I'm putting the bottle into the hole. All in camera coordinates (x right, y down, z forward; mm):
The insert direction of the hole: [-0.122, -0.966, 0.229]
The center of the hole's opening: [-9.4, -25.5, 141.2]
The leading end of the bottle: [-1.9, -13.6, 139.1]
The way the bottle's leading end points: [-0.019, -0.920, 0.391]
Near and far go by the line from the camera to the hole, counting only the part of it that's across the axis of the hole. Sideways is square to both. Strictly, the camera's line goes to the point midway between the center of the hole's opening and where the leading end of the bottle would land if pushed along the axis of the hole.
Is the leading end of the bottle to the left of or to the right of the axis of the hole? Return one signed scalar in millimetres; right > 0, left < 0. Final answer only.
5.9
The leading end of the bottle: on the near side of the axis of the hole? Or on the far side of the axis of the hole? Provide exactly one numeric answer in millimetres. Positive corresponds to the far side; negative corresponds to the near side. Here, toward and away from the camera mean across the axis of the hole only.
0.7
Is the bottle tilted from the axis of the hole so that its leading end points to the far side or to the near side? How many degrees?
far side, 10°
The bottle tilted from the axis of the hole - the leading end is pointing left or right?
right
